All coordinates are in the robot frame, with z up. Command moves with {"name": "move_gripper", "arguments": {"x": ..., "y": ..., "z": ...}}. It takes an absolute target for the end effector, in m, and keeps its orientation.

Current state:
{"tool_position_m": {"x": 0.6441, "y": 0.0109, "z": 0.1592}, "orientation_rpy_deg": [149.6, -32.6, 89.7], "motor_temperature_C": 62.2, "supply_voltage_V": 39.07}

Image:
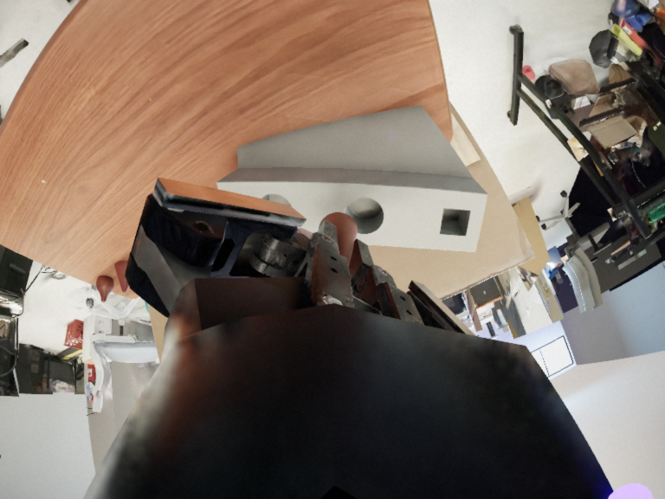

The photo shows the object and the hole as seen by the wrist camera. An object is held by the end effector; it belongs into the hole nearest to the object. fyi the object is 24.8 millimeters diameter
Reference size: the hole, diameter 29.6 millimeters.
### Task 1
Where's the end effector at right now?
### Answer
{"x": 0.6441, "y": 0.0109, "z": 0.1592}
